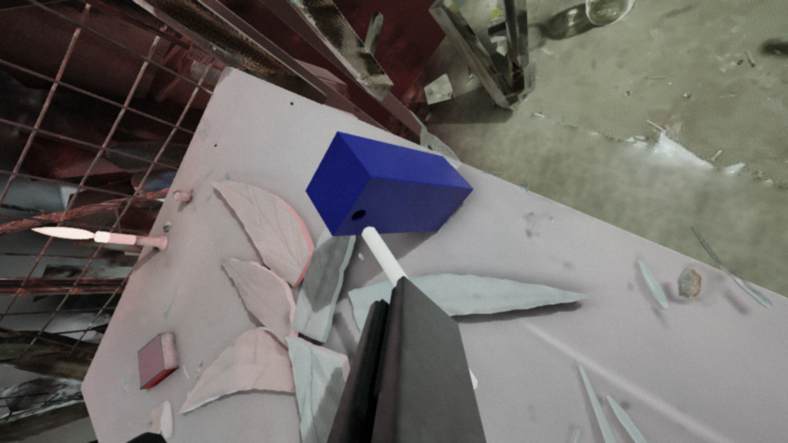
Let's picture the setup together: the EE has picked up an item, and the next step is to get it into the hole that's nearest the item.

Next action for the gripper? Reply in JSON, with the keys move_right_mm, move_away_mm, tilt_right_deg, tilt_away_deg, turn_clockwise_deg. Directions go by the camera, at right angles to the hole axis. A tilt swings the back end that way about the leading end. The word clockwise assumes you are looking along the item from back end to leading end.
{"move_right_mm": 0.5, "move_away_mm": -2.2, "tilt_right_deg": 0, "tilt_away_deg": 0, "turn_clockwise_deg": 0}
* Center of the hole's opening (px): (358, 215)
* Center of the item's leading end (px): (366, 229)
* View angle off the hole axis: 58 degrees
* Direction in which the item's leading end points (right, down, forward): [-0.51, -0.72, 0.47]
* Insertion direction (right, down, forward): [-0.52, -0.71, 0.47]
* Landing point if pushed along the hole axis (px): (359, 218)
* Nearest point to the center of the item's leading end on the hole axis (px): (366, 227)
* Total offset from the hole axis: 2.2 mm
